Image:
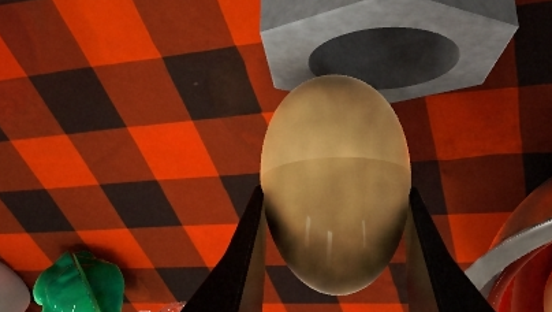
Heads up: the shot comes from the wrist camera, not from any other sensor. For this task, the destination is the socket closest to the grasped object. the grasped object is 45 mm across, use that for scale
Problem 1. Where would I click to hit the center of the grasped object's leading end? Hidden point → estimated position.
(332, 79)
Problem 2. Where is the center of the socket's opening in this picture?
(383, 62)
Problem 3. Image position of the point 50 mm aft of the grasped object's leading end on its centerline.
(337, 239)
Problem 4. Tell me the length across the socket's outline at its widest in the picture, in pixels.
152 px
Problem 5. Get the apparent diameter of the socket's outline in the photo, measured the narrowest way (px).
62 px
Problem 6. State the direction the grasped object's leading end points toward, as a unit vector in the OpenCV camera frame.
[-0.03, -0.94, 0.35]
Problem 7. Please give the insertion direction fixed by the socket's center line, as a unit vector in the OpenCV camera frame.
[-0.02, -0.93, 0.36]
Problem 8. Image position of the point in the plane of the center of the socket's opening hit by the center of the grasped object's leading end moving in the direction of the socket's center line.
(332, 74)
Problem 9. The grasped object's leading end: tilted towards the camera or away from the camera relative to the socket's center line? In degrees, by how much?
Towards, 1 degree
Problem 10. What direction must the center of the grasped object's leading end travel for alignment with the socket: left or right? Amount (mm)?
Right, 16.1 mm
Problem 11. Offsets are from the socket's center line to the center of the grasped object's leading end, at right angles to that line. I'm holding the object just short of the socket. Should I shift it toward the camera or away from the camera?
I should shift it toward the camera.
